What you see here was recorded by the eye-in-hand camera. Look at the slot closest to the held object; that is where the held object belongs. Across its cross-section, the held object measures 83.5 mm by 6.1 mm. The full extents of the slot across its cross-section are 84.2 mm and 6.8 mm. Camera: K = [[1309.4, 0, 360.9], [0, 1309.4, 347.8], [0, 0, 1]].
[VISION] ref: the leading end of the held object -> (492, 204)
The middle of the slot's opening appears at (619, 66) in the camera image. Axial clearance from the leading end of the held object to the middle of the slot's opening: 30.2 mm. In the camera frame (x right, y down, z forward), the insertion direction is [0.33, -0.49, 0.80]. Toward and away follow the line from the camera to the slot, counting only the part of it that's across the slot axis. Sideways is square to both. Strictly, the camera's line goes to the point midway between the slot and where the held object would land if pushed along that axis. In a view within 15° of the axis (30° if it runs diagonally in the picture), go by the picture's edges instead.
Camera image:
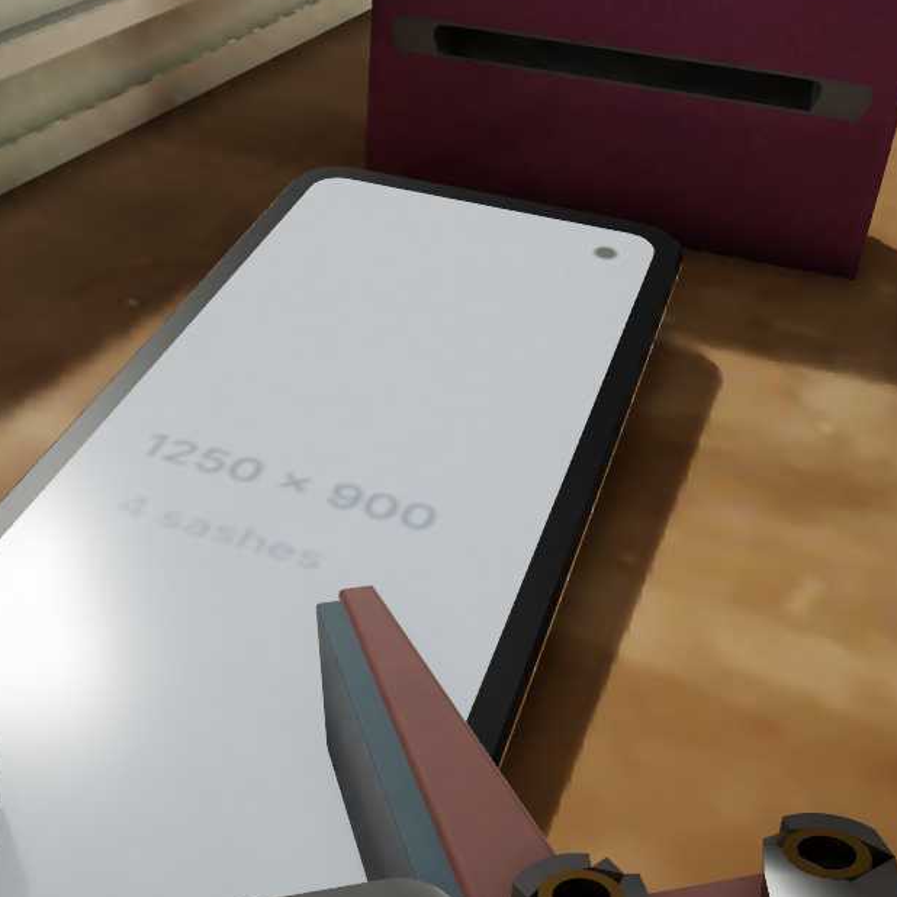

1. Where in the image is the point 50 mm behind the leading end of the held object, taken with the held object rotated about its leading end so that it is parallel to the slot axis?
(422, 315)
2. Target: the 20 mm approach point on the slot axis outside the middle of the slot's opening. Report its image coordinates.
(602, 97)
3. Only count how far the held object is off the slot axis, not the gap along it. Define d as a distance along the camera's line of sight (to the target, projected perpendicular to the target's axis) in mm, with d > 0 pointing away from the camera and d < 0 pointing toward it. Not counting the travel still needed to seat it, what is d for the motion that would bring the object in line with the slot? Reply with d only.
-28.4
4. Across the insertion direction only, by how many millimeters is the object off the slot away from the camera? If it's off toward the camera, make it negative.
+28.4 mm
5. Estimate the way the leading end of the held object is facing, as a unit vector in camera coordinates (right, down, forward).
[0.36, -0.54, 0.76]
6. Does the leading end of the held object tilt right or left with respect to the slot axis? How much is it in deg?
right, 0.2°
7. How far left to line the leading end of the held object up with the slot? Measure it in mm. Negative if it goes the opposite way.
-8.3
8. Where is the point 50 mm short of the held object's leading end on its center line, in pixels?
(413, 329)
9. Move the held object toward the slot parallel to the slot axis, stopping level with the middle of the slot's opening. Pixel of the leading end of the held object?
(525, 151)
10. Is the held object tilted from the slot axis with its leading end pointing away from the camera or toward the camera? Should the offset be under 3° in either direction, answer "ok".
toward
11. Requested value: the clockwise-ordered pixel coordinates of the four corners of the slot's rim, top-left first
(434, 23), (823, 81), (816, 112), (432, 52)
